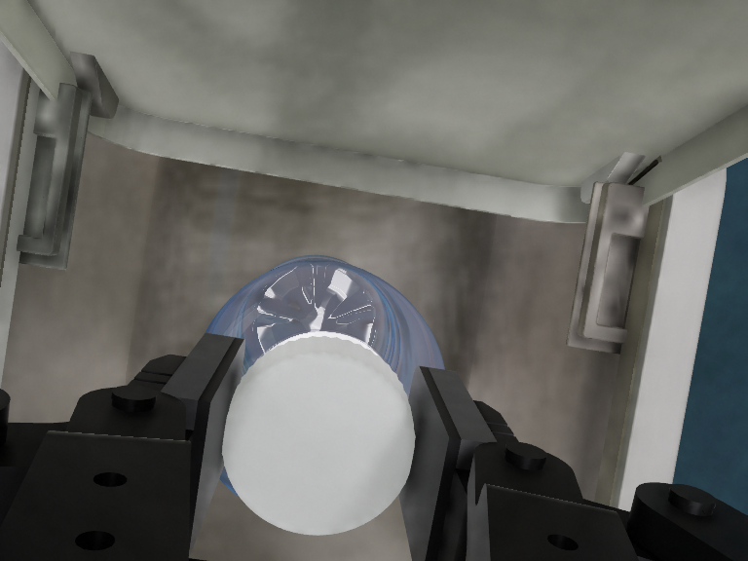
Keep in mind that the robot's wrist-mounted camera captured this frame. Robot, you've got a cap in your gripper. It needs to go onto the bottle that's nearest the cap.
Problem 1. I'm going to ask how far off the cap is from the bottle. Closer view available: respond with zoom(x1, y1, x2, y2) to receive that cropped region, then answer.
zoom(80, 221, 420, 561)
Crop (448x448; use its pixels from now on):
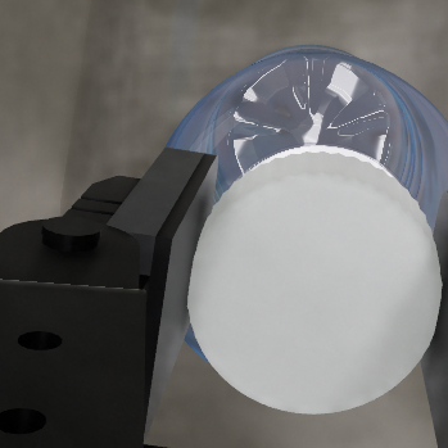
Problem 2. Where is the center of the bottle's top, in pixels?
(317, 252)
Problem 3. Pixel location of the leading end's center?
(317, 267)
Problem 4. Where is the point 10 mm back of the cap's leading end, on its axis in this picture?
(315, 297)
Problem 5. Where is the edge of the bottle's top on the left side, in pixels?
(204, 254)
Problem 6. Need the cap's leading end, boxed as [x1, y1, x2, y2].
[195, 150, 437, 379]
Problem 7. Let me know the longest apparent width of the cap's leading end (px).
242
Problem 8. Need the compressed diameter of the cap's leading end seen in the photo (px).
227
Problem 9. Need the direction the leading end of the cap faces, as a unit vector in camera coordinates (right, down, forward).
[-0.05, -0.18, 0.98]
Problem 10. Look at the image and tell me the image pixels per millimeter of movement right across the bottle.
7.2
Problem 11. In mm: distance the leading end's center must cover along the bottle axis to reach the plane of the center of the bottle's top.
Can't tell exactly from nearly end-on: probably 0 to 15 mm. A side view would help.
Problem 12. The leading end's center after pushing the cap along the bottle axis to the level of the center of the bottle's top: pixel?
(316, 253)
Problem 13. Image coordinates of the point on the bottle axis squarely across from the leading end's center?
(318, 266)
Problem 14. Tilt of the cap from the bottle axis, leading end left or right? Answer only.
right
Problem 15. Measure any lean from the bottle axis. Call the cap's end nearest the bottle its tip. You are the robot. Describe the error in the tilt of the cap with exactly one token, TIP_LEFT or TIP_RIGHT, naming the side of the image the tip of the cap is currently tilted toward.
TIP_RIGHT
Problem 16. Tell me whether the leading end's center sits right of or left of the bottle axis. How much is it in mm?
0.2 mm left
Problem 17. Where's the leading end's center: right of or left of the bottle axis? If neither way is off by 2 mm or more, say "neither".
neither
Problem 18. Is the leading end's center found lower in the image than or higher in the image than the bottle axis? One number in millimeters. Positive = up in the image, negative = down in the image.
-0.1
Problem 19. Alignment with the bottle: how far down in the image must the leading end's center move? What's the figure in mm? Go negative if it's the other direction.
-0.1
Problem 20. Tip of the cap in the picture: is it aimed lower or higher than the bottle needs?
higher
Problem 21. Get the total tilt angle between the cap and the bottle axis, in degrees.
8
